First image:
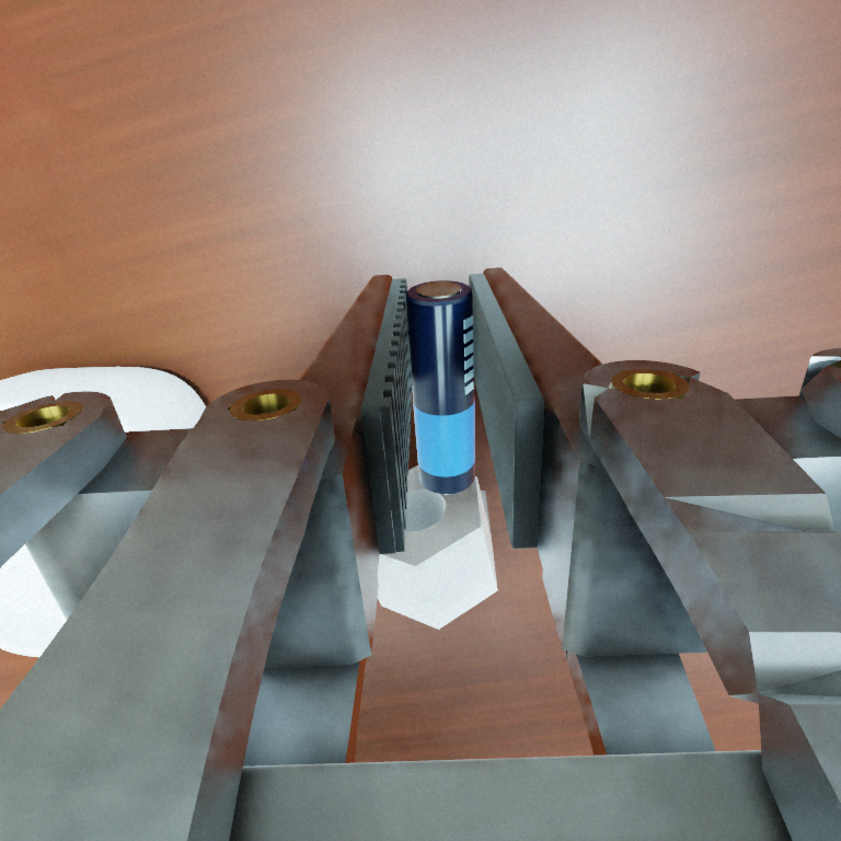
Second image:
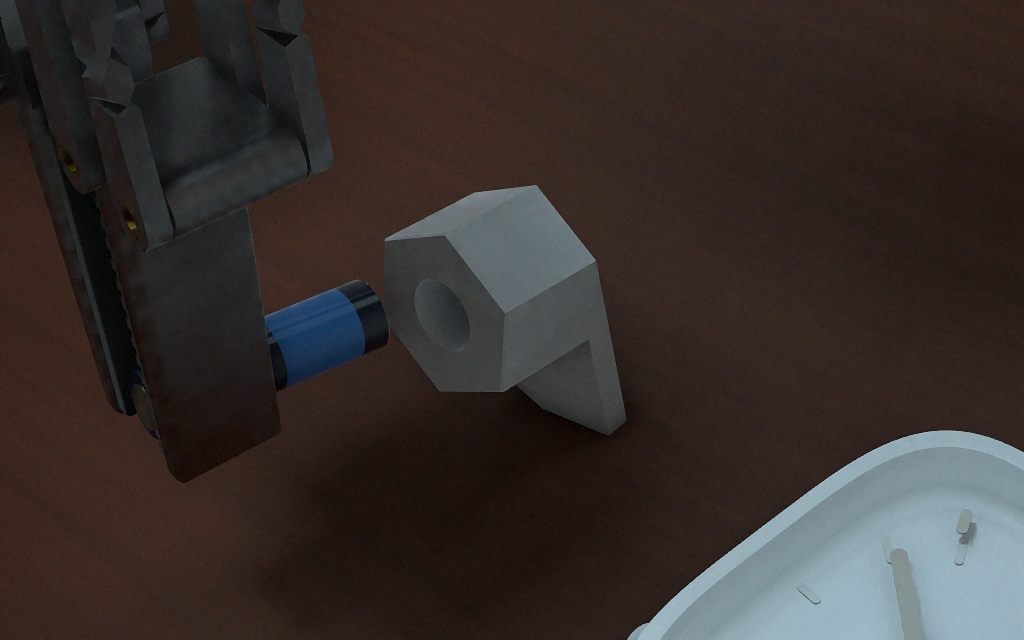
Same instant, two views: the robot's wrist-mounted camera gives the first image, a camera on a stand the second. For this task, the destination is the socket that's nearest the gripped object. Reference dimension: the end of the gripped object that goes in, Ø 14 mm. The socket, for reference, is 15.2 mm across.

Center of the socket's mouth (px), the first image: (417, 509)
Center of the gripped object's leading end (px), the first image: (447, 481)
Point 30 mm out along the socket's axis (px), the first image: (387, 419)
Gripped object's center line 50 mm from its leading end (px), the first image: (438, 289)
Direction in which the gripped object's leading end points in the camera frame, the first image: [0.06, 0.84, 0.54]
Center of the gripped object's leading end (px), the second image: (377, 310)
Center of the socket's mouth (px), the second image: (441, 315)
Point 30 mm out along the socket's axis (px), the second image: (325, 381)
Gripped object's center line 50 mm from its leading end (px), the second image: (144, 406)
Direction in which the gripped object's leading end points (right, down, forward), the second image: [0.80, -0.35, 0.48]
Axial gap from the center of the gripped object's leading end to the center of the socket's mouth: 7.9 mm
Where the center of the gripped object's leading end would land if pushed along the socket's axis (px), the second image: (407, 293)
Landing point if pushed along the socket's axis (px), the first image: (453, 504)
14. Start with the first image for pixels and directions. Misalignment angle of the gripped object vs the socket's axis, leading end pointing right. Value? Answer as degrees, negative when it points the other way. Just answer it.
-10
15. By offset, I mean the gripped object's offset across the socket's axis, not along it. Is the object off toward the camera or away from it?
toward
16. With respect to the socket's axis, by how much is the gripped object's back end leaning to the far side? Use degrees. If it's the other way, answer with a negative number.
0
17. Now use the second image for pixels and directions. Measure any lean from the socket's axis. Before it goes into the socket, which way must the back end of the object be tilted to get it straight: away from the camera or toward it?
The back end must be tilted 8° toward the camera.
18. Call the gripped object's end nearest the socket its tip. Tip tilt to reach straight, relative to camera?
8° away from the camera.
